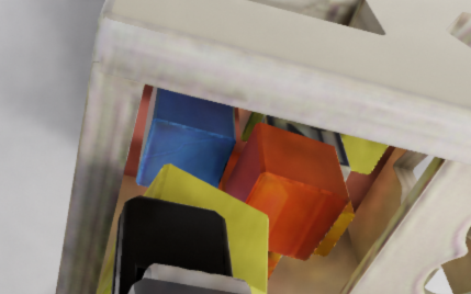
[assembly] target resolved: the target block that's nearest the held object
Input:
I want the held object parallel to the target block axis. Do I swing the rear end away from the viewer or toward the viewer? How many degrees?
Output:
Away, 2°

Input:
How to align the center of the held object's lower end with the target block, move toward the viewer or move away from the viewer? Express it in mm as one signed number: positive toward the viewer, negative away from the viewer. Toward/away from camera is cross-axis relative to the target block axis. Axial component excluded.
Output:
-16.3

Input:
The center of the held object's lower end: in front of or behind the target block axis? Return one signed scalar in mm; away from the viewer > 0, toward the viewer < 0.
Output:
-16.3

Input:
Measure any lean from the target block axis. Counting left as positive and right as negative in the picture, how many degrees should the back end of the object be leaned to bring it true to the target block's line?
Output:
-5°

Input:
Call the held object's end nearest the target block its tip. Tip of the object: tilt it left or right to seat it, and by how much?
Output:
Left by 5°

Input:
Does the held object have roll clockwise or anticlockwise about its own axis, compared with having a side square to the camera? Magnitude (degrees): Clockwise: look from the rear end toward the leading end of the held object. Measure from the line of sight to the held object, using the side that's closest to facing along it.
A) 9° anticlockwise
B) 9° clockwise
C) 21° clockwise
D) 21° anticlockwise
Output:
C

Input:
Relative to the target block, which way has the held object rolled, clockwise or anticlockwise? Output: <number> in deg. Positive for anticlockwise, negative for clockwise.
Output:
-13

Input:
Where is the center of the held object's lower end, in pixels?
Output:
(189, 226)

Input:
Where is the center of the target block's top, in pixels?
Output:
(184, 163)

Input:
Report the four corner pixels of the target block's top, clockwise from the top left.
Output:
(152, 118), (238, 140), (211, 204), (133, 185)

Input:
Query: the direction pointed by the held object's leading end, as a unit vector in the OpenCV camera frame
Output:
[0.15, -0.62, 0.77]

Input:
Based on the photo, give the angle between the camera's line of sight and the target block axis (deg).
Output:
36°

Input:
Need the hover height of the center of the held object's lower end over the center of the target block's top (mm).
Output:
49.7 mm

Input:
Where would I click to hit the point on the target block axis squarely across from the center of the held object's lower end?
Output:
(176, 268)
